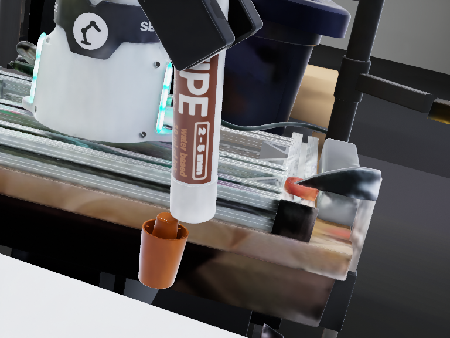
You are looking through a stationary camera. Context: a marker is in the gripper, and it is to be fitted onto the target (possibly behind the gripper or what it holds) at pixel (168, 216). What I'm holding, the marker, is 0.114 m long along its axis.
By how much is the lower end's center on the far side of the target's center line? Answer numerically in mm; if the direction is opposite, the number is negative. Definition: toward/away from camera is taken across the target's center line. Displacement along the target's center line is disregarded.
-0.4
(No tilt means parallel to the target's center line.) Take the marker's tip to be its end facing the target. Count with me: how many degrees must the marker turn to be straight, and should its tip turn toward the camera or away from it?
9 degrees, toward the camera.
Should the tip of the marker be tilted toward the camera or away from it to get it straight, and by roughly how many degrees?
Toward the camera, 9°
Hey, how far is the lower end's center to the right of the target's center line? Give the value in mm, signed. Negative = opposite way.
9.1
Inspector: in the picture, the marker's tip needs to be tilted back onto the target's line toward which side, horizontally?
Left
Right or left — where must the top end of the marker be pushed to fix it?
It must be pushed to the right.
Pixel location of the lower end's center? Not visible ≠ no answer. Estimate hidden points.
[192, 211]
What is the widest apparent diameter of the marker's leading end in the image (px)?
45 px
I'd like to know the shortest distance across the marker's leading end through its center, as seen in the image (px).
24 px
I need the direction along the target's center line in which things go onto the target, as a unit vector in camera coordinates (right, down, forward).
[-0.20, 0.93, 0.32]
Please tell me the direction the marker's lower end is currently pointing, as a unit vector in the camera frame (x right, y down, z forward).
[-0.06, 0.88, 0.48]
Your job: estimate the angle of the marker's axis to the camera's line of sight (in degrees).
58°
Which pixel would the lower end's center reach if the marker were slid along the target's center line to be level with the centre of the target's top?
[190, 221]
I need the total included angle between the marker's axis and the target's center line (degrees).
12°
